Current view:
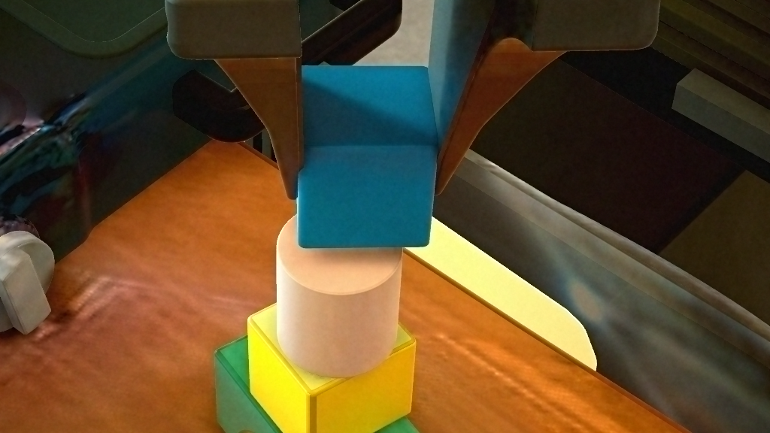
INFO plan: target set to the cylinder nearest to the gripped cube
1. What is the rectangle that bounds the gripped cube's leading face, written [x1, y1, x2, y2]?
[295, 164, 430, 249]
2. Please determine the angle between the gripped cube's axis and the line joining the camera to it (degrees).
49°
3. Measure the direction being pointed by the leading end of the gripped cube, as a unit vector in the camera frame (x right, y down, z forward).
[-0.04, 0.75, 0.65]
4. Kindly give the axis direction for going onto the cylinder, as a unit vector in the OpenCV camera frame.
[-0.04, 0.70, 0.72]
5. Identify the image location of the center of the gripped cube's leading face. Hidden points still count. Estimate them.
(360, 205)
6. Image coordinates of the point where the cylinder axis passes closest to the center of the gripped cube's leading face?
(340, 229)
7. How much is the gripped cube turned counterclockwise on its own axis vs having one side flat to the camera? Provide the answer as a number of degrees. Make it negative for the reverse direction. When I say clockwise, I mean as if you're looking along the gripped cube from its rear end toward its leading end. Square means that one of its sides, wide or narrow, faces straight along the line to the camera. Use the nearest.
4
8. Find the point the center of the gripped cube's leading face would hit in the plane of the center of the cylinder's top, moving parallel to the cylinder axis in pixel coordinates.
(360, 222)
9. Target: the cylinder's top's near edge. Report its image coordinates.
(337, 294)
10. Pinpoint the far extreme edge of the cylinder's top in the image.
(341, 200)
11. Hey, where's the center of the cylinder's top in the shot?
(339, 246)
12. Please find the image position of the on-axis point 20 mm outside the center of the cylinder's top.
(341, 183)
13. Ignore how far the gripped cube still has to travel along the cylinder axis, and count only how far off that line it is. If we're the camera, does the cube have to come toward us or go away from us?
toward us
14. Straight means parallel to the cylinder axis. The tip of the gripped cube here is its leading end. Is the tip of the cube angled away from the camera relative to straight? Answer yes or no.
no
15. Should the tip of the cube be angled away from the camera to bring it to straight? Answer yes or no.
yes
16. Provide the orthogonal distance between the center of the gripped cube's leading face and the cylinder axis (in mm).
8.8 mm
